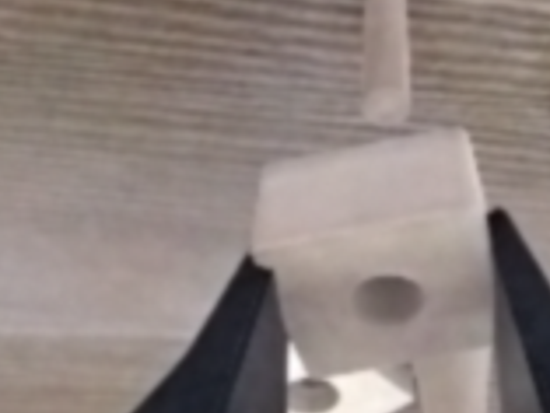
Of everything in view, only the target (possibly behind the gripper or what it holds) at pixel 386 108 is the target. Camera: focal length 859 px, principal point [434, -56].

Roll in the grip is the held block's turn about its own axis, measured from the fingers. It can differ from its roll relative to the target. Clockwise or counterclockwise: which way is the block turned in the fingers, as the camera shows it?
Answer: counterclockwise
